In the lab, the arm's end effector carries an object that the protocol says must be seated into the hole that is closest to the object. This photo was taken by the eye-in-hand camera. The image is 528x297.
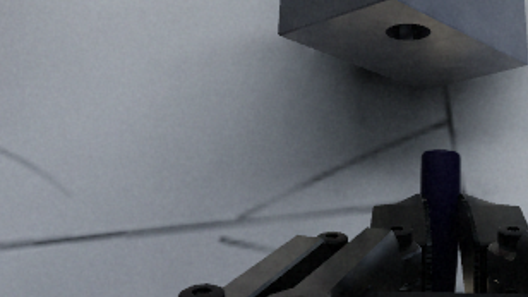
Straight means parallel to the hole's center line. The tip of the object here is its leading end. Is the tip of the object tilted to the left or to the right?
The tip is tilted to the right.

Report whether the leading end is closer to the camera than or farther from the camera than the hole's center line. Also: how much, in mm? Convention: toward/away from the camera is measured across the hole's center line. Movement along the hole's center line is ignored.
6 mm farther
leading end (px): (440, 153)
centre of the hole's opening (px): (408, 32)
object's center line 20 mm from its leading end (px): (440, 227)
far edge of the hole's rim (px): (408, 40)
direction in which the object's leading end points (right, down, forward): [0.02, -0.93, 0.35]
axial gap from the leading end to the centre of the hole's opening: 34 mm
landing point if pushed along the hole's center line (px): (438, 39)
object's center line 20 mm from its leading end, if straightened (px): (442, 226)
